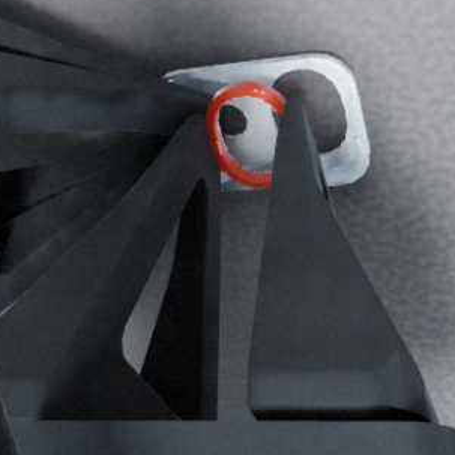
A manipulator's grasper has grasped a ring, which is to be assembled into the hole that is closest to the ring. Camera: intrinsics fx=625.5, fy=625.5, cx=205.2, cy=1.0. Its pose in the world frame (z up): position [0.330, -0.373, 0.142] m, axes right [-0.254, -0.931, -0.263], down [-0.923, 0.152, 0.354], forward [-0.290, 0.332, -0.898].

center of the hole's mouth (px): [257, 128]
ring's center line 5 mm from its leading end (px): [251, 143]
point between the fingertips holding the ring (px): [251, 124]
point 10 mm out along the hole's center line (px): [249, 151]
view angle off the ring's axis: 34 deg
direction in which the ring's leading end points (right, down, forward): [0.21, -0.36, 0.91]
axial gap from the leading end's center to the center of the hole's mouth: 4.7 mm
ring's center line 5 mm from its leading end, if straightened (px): [250, 142]
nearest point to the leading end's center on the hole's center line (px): [253, 138]
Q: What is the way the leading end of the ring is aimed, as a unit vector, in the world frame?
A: [0.01, 0.05, -1.00]
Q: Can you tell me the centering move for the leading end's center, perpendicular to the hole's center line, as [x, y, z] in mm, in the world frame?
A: [-2.0, 0.8, 0.0]
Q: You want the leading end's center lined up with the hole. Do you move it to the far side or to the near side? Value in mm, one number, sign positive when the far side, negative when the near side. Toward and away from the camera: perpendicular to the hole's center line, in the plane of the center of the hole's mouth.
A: 2.2
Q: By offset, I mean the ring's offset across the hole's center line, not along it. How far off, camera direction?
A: 2.2 mm too close to the camera.
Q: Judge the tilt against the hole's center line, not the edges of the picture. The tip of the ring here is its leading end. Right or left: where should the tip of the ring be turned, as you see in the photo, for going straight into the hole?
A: right
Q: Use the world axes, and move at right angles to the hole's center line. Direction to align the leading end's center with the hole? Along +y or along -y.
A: +y
